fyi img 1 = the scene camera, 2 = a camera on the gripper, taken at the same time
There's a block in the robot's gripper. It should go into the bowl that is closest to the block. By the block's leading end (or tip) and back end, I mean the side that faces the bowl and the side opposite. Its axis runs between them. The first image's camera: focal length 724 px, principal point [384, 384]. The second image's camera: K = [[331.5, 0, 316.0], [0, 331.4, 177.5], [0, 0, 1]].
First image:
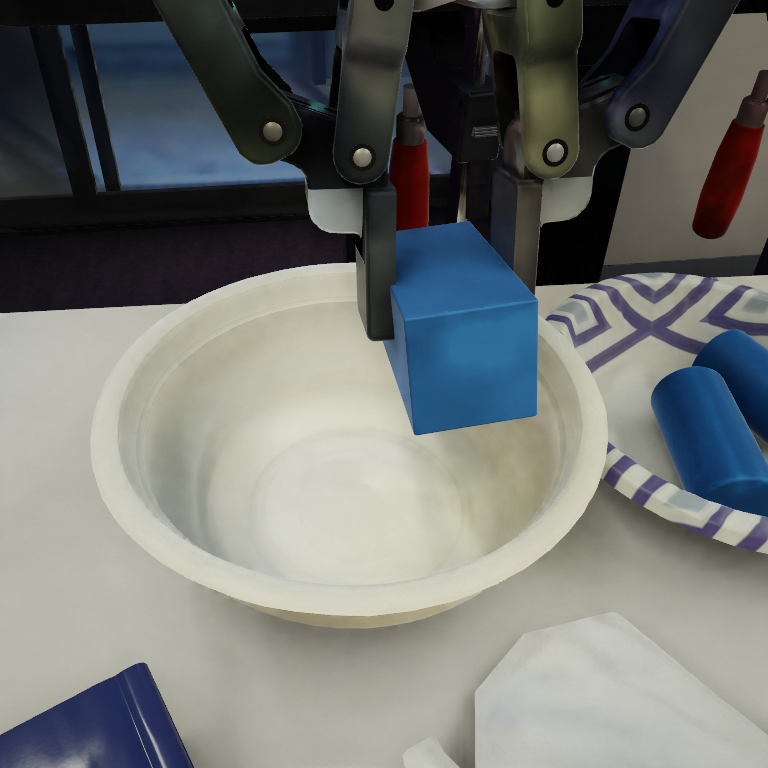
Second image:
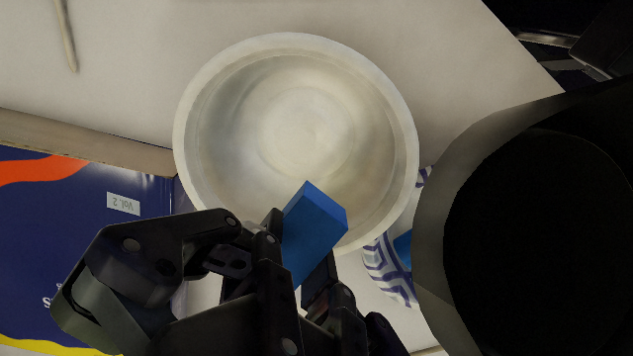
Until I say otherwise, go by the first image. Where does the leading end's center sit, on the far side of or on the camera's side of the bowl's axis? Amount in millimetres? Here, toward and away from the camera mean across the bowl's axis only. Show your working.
The first image: leading end at [447, 367], bowl at [352, 392]
The second image: leading end at [295, 231], bowl at [292, 165]
Let g be the gap along the axis, d the offset away from the first image's camera, and s the offset to the right in the first image
s ≈ 27.1 mm
In the first image it looks 6.3 mm out along the axis: 0.76 g + 0.65 d - 0.05 s = 6.3
In the second image it looks 37.0 mm out along the axis: 0.44 g - 0.79 d + 0.44 s = 37.0
Solving: g = 25.2 mm, d = -17.7 mm
Answer: camera's side, 17.7 mm
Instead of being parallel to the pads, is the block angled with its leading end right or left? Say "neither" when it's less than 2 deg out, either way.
right
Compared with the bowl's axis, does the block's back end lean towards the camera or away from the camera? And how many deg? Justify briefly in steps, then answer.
If it were straight, the block would be seen about 51° from end-on
It's seen about 61° from end-on
Its back end leans 61 - 51 = 10° away from the camera, so its leading end points towards the camera
Answer: away, 10 deg
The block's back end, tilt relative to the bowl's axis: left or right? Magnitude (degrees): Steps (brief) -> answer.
Leading end at [447, 367]
20 mm back along its center line: [443, 299]
If it were straight, that would be at [454, 305]
The difference has a component of 9.9 px left
At about 3.97 px/mm, that's 9.9 / 3.97 = 2.5 mm
Its back end leans asin(2.5 / 20) = 7° that way, so its leading end points right
Answer: left, 7 deg
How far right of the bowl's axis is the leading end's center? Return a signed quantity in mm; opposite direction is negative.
+27.1
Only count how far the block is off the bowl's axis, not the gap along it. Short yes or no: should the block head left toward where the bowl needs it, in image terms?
Yes
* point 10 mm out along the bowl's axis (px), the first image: [352, 367]
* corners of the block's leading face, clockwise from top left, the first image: [378, 329], [473, 315], [537, 416], [414, 437]
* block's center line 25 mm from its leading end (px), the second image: [291, 250]
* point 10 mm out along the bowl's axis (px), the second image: [290, 172]
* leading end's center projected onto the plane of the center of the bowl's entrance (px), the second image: [300, 209]
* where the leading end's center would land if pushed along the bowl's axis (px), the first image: [441, 436]
